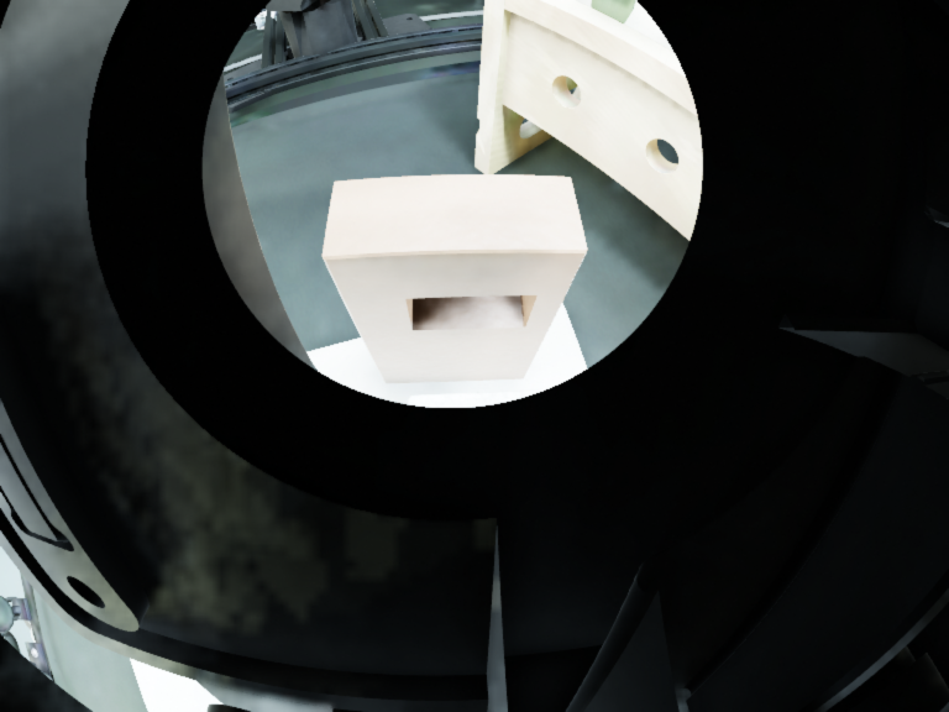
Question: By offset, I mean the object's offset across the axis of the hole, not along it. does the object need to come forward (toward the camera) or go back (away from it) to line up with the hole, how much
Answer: back, 3 mm
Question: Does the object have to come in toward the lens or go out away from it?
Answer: out
